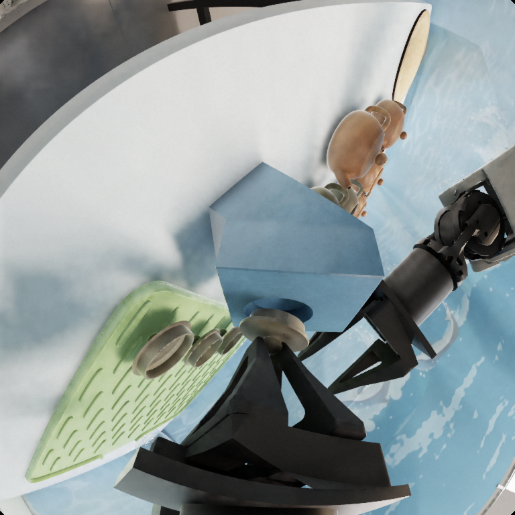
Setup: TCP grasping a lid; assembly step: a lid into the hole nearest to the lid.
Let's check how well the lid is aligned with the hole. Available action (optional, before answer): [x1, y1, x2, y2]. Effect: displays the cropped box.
[220, 270, 340, 390]
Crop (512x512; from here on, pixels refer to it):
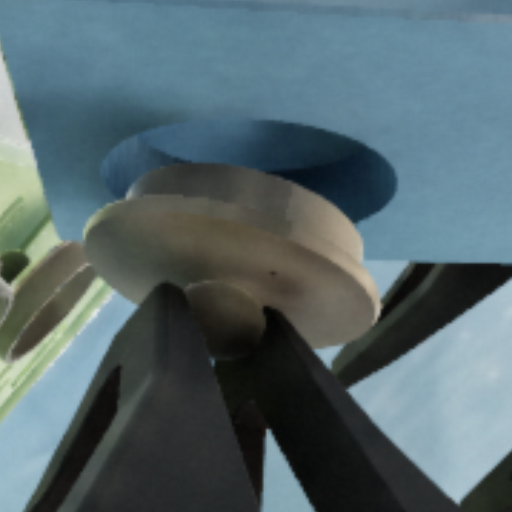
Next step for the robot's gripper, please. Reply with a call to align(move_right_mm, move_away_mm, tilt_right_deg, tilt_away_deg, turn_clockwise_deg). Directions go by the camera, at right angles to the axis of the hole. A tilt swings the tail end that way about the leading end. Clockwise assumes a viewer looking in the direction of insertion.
align(0.2, 0.5, 11, 6, 0)
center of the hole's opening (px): (248, 185)
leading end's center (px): (245, 226)
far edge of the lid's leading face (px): (240, 274)
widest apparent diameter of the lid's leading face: 242 px
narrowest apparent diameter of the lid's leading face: 107 px
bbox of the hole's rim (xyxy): [101, 118, 397, 238]
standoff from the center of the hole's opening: 7 mm
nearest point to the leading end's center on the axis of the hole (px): (246, 227)
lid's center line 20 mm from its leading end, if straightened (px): (237, 354)
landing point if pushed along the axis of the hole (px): (247, 184)
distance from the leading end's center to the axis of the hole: 1 mm
